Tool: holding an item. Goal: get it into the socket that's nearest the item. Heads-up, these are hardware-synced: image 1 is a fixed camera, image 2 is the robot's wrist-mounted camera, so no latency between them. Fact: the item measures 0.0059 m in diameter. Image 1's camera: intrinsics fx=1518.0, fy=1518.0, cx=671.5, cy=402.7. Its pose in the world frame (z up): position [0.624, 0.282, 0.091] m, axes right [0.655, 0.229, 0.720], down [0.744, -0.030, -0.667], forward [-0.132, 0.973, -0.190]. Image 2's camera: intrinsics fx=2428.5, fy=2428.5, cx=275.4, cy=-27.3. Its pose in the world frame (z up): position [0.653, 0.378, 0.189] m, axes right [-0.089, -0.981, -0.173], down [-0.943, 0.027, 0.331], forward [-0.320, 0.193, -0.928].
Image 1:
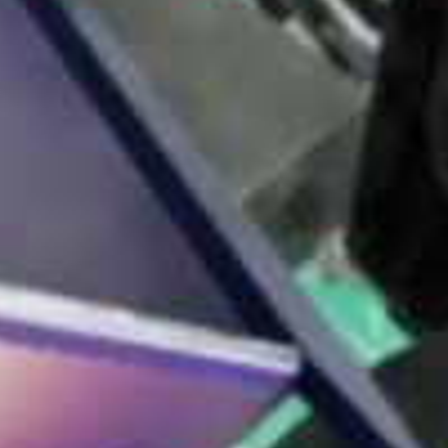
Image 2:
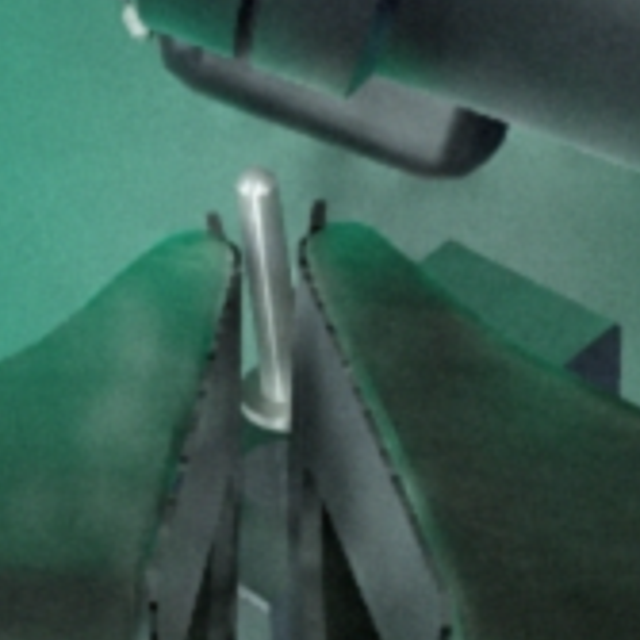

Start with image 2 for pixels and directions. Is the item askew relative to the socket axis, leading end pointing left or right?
Right

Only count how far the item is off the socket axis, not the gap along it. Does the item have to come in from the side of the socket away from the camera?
Yes
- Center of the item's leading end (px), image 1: [326, 244]
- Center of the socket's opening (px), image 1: [305, 205]
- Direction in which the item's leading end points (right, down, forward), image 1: [-0.80, -0.57, 0.19]
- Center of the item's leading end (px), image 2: [288, 412]
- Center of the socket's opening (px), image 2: [288, 473]
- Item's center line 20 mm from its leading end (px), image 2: [254, 165]
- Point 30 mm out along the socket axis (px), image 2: [264, 89]
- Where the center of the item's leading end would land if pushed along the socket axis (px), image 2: [291, 456]
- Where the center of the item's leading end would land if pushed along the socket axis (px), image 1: [296, 220]
